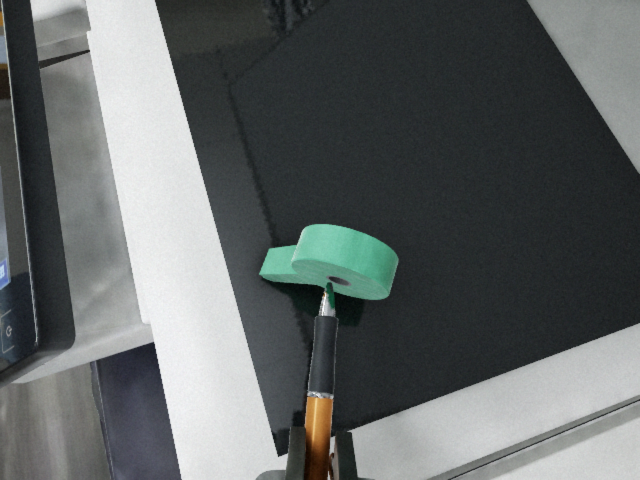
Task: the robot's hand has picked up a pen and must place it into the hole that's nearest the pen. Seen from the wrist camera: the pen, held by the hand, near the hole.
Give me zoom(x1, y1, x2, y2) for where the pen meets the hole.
zoom(290, 240, 390, 340)
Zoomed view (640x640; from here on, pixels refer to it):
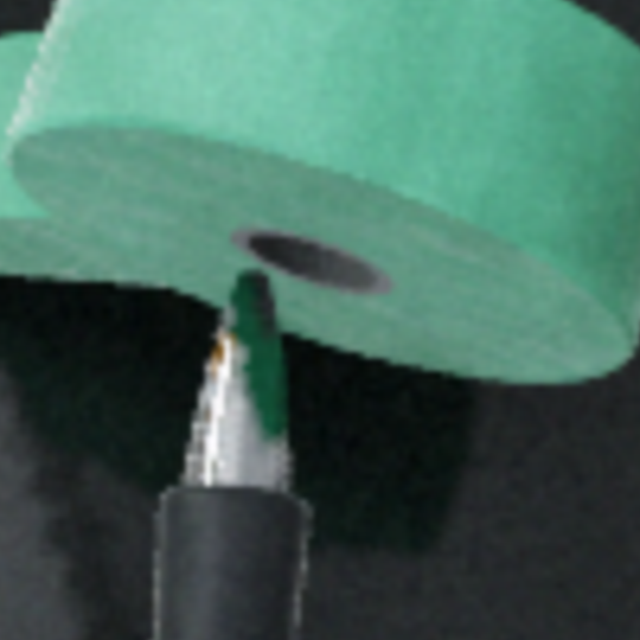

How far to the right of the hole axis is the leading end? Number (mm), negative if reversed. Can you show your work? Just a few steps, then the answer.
Leading end at [254, 274], hole at [312, 261]
Gap along the axis ≈ 2.4 mm
Pushed straight in, it lands at [263, 247]
Its miss has a component of 51.0 px to the left
Scale that way ≈ 12.41 px/mm
Offset = 51.0 / 12.41 = 4.1 mm
Answer: -4.1

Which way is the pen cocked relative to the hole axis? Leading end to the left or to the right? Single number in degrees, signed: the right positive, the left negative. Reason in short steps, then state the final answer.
Leading end at [254, 274]
20 mm back along its center line: [233, 522]
If it were straight, that would be at [176, 511]
The difference has a component of 58.4 px to the right
At about 12.87 px/mm, that's 58.4 / 12.87 = 4.5 mm
Its rear end leans asin(4.5 / 20) = 13° that way, so its leading end points to the left
Answer: -13

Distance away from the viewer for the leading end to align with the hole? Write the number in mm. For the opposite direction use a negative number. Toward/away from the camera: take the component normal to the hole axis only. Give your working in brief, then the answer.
Leading end at [254, 274], hole at [312, 261]
Gap along the axis ≈ 2.4 mm
Pushed straight in, it lands at [263, 247]
Its miss has a component of 1.3 px away from the viewer
Scale that way ≈ 3.19 px/mm
Offset = 1.3 / 3.19 = 0.4 mm
Answer: -0.4
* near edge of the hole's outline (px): [318, 244]
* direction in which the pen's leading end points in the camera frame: [0.09, -0.93, 0.36]
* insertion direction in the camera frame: [0.31, -0.89, 0.33]
